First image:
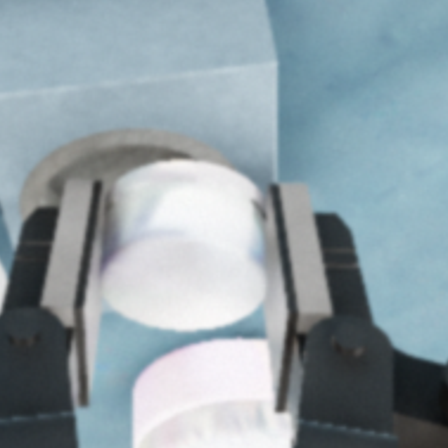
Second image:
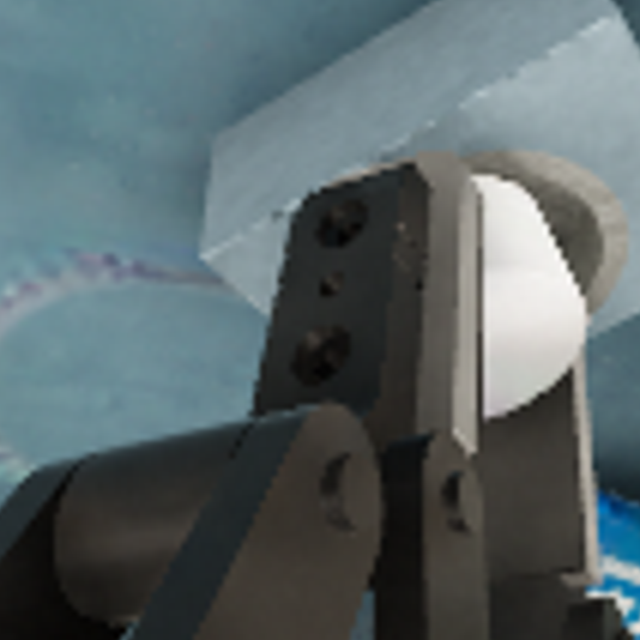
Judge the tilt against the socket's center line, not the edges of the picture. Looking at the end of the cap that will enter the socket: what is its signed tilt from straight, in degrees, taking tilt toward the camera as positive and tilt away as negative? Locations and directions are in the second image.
4.6°
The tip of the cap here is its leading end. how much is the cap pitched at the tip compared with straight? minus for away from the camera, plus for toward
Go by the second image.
+4.6°
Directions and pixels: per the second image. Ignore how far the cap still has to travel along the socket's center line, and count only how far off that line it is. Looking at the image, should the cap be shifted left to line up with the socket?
No
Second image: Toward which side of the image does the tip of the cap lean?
Left
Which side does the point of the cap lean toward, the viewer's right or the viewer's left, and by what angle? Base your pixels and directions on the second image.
The viewer's left, 3.7°
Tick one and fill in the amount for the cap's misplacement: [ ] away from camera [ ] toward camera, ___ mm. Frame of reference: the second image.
Toward camera, 8.5 mm
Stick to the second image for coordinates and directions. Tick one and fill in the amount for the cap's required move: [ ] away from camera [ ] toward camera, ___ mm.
Away from camera, 8.5 mm
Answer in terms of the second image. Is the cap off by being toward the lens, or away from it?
Toward the lens, 8.5 mm.
